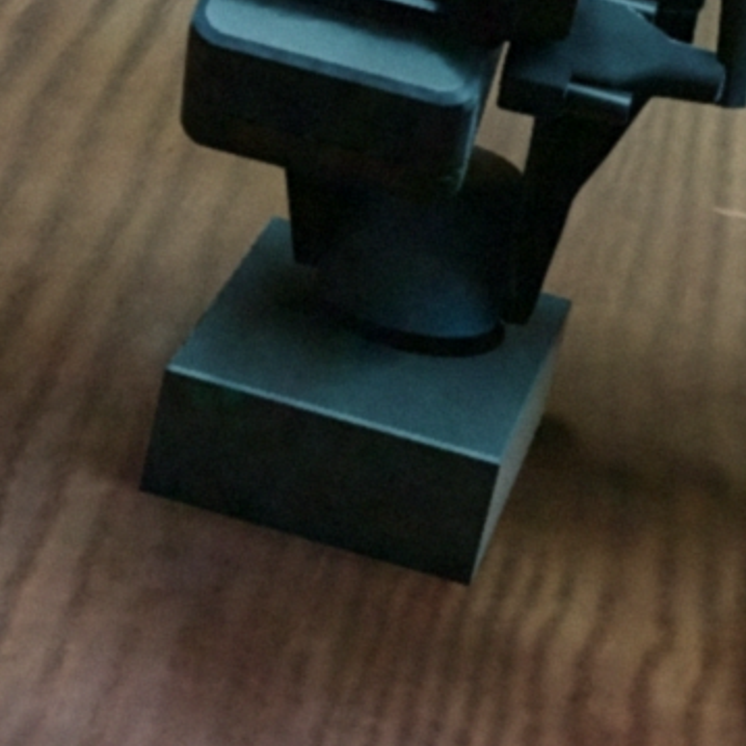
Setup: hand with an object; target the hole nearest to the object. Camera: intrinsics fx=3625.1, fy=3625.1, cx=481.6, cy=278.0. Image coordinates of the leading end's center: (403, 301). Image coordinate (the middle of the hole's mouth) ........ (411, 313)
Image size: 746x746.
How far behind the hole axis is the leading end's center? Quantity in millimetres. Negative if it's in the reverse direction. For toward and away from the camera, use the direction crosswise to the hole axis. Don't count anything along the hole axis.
-1.0
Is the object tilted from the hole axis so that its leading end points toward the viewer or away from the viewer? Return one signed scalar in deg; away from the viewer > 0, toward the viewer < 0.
-5
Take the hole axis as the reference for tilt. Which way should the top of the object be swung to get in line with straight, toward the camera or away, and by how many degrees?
Toward the camera, 5°
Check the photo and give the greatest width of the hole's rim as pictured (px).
192
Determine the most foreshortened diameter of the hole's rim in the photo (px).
74
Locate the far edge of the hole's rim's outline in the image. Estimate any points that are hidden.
(420, 278)
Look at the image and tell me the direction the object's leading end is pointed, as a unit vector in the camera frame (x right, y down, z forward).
[-0.22, 0.93, 0.29]
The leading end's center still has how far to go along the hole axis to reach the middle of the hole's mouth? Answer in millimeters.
2.3 mm
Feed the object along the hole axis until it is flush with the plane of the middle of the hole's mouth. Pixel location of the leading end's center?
(401, 313)
